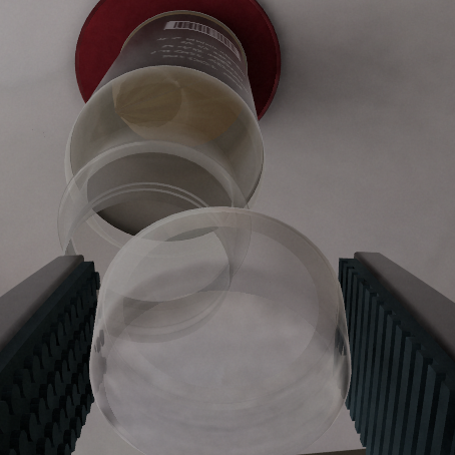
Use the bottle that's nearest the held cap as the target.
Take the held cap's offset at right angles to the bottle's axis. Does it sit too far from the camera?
No.
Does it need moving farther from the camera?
Yes.
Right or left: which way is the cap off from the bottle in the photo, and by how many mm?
Right, 14 mm
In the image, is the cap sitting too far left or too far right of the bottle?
Right
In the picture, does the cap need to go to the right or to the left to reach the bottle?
It needs to go to the left.
